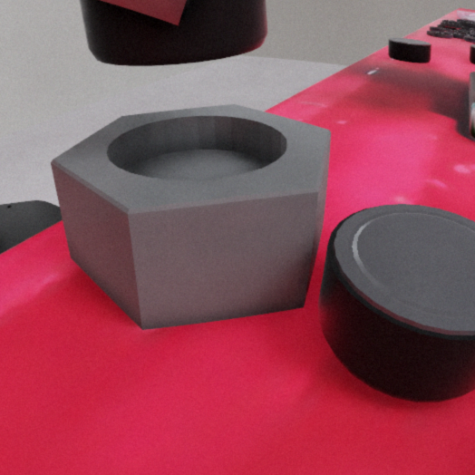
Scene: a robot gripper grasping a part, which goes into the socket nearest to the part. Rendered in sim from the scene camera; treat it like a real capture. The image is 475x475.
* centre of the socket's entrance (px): [196, 141]
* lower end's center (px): [178, 44]
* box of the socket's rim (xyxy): [107, 115, 287, 179]
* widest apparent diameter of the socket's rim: 181 px
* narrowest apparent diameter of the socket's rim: 64 px
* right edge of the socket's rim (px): [285, 137]
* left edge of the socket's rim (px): [107, 147]
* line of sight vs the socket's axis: 70 deg
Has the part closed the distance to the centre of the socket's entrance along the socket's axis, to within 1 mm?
no
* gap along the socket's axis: 18.6 mm
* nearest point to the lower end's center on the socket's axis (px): [189, 47]
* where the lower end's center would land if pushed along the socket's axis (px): [186, 133]
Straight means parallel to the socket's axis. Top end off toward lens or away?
toward
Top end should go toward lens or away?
away
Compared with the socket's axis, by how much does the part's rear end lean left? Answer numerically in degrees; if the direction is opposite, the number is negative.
1
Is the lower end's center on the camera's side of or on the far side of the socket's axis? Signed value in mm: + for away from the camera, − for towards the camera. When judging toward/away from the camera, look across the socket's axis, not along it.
5.3
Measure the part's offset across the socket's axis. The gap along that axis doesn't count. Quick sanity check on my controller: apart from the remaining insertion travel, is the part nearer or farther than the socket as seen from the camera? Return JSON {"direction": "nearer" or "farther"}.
{"direction": "farther"}
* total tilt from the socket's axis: 4 deg
